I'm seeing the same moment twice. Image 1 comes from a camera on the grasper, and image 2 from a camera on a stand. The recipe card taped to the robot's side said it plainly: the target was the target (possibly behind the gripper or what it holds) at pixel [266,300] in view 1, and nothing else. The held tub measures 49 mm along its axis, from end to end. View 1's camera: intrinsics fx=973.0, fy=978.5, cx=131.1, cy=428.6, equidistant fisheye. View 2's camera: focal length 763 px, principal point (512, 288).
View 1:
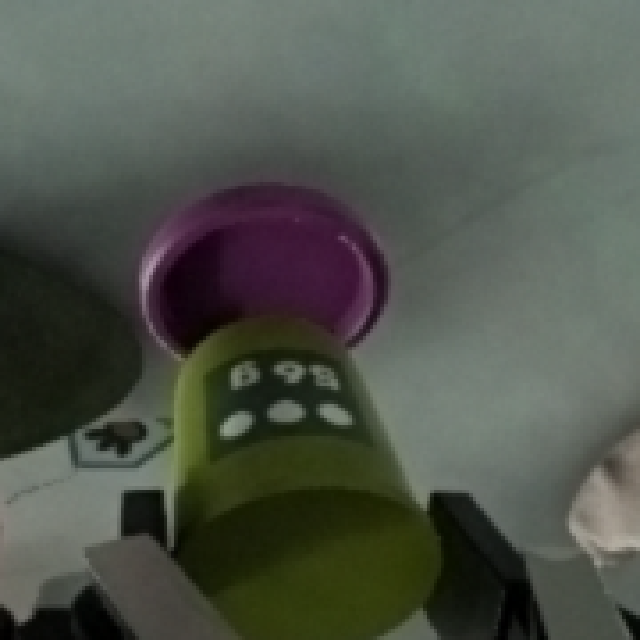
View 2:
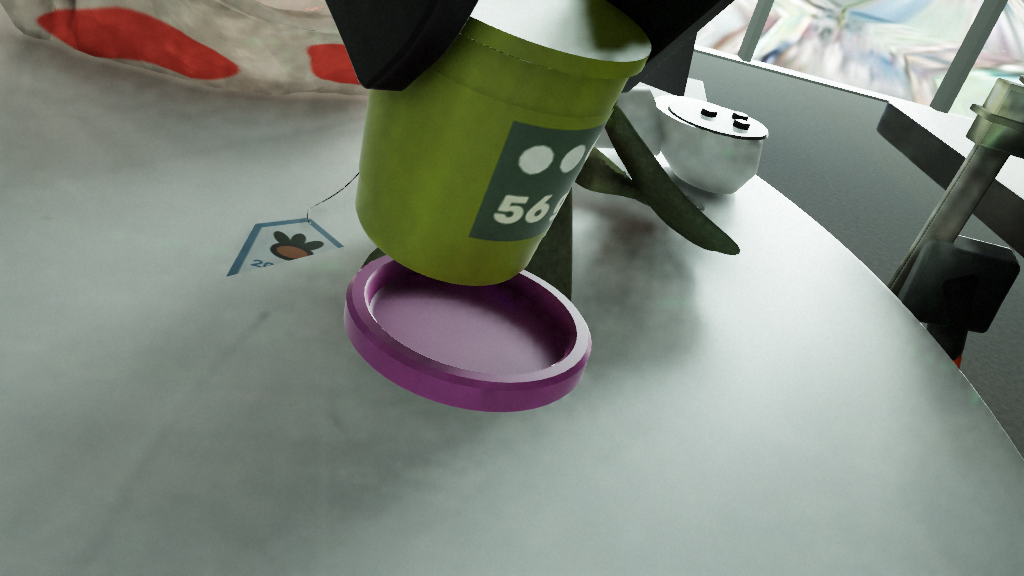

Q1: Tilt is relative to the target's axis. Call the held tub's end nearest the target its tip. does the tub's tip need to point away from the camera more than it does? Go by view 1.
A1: no
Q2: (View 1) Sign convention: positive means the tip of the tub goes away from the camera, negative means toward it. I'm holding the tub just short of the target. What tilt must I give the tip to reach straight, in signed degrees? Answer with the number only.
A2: -9
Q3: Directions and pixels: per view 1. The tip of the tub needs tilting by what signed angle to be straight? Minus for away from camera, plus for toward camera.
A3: +9°
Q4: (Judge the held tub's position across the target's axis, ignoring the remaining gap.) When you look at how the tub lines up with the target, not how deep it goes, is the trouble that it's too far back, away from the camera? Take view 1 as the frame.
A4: Yes
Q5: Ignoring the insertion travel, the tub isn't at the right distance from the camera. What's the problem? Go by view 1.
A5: It's too far from the camera.
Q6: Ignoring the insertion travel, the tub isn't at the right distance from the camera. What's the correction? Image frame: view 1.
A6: Bring it closer to the camera.
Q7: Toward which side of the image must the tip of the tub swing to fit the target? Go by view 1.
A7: Right
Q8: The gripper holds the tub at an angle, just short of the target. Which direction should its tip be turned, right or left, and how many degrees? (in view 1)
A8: Right, 2 degrees
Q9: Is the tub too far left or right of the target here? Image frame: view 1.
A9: left
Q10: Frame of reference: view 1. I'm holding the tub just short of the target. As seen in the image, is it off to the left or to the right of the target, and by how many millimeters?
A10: To the left, 2 mm
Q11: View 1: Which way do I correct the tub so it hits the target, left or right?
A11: right
